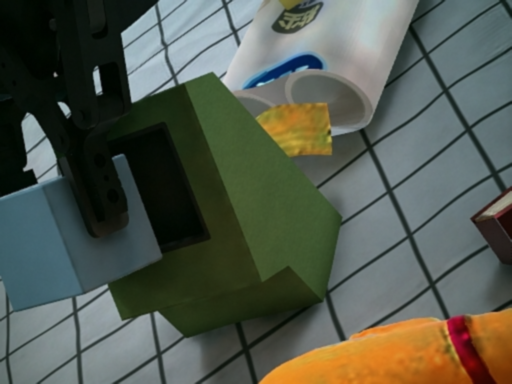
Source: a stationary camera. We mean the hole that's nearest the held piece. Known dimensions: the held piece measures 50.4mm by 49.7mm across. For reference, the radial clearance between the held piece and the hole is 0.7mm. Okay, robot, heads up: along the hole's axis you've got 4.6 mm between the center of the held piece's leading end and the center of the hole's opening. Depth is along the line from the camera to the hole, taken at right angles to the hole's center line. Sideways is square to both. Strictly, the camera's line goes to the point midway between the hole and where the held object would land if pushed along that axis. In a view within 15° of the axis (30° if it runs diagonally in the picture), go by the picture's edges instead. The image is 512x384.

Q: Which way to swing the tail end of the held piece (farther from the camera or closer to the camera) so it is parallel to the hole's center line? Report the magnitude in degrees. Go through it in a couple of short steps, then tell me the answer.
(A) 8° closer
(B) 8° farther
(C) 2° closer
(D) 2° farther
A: If it were straight, the held piece would be seen about 41° from end-on
It's seen about 49° from end-on
Its tail end leans 49 - 41 = 8° farther from the camera, so its leading end points closer to the camera
Final answer: A

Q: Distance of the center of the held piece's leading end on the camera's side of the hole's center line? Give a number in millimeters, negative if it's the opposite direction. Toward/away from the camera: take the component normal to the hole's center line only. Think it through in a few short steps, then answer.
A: Leading end at (109, 216), hole at (141, 195)
Gap along the axis ≈ 4.6 mm
Pushed straight in, it lands at (115, 213)
Its miss has a component of 31.3 px farther from the camera
Scale that way ≈ 1.69 px/mm
Offset = 31.3 / 1.69 = 18.5 mm
Final answer: -18.5

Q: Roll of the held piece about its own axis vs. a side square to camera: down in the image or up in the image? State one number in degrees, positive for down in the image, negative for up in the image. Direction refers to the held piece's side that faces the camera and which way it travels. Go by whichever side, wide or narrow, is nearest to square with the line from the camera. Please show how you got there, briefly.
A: Across its leading end, its midline runs from (89, 164) to (128, 268)
Square to the camera, that would run from (87, 165) to (130, 267)
So it's rolled about 3° down in the image
Final answer: 3
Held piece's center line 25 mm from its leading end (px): (69, 232)
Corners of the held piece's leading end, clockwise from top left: (56, 176), (124, 151), (164, 258), (94, 277)
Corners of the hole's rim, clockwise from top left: (79, 157), (162, 126), (205, 235), (121, 261)
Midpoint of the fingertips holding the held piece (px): (69, 232)
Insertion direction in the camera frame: [0.51, -0.27, 0.82]
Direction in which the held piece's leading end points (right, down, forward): [0.62, -0.27, 0.73]
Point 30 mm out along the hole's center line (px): (101, 214)
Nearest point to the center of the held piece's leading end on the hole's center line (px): (135, 198)
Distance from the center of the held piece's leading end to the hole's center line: 18.6 mm
